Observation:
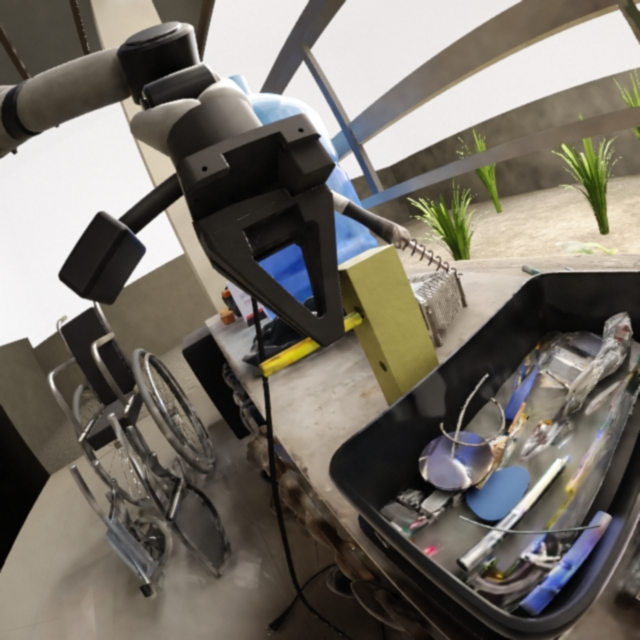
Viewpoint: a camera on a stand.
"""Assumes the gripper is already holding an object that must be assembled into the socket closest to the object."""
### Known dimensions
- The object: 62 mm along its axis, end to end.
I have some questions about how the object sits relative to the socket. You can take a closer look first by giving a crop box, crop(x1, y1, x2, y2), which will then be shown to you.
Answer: crop(300, 280, 400, 380)
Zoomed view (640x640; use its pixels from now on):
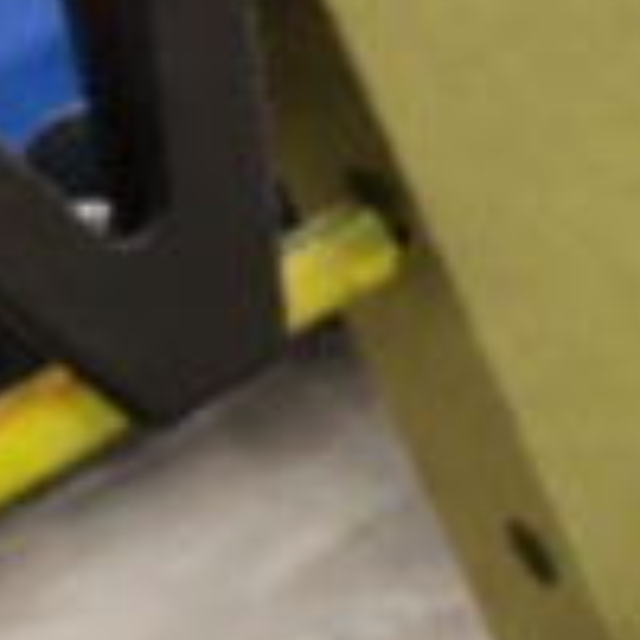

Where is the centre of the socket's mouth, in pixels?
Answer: (379, 207)

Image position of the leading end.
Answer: (376, 233)

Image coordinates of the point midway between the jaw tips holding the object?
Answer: (207, 394)

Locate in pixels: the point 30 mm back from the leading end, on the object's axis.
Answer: (84, 399)

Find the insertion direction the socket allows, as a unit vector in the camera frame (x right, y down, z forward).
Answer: [0.84, -0.48, 0.26]

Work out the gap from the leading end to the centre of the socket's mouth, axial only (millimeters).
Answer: 2 mm

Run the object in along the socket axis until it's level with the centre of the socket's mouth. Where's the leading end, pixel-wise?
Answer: (394, 222)

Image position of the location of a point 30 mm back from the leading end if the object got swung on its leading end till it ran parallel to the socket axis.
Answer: (88, 406)
